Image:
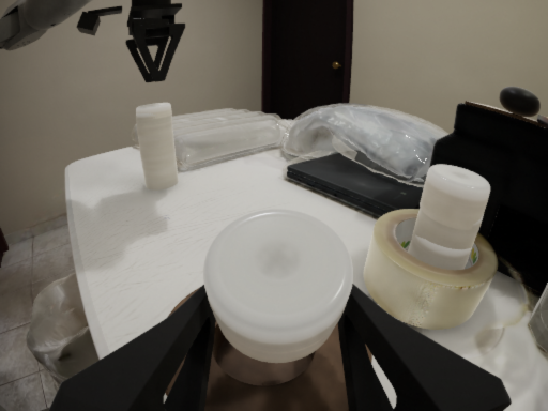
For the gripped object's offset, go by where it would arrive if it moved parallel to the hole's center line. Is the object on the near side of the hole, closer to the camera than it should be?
Yes
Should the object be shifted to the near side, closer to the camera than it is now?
No
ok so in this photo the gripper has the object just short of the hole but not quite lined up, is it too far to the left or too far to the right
too far to the right
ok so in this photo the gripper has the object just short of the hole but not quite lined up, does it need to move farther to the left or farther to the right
farther to the left
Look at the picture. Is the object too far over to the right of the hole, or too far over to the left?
right
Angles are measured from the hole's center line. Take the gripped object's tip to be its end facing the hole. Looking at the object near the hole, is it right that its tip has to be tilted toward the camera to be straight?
Yes
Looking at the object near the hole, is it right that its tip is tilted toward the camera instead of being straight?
No
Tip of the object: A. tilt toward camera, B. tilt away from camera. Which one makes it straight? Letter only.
A
